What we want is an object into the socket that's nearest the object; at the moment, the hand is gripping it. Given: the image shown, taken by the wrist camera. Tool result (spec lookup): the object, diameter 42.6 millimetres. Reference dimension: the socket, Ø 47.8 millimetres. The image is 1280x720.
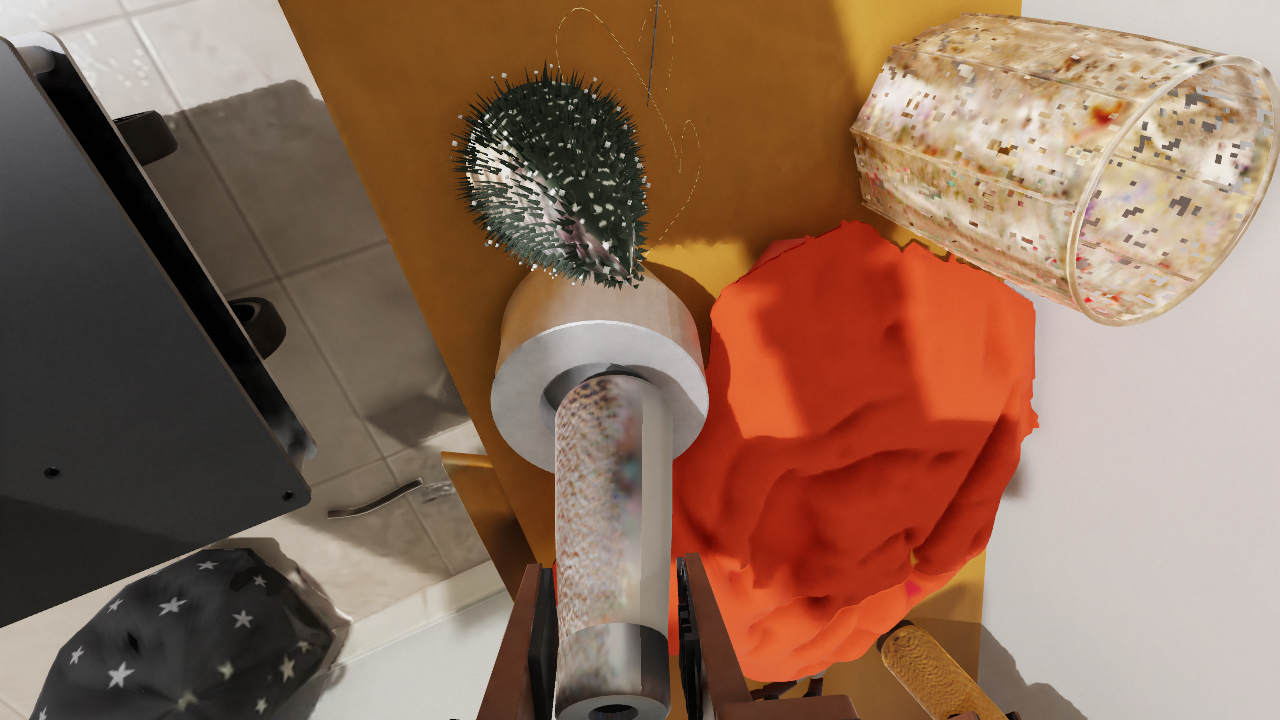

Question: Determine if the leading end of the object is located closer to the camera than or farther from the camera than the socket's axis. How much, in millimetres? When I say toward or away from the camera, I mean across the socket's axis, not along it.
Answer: closer, 10 mm
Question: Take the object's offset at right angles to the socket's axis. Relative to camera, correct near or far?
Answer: Far
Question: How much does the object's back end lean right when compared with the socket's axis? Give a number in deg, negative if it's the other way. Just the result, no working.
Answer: 0
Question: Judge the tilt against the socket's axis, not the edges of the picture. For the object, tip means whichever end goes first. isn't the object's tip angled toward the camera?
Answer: yes
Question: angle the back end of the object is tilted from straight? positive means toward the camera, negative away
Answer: -4°
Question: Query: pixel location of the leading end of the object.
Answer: (614, 400)
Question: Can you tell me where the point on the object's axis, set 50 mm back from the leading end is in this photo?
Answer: (614, 513)
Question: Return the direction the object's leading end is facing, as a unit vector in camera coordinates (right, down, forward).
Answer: [-0.03, -0.68, 0.73]
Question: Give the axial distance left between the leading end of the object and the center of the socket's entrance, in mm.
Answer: 5 mm
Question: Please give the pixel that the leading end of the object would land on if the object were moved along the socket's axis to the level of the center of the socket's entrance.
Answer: (614, 390)
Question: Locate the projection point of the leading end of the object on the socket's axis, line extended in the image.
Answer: (600, 419)
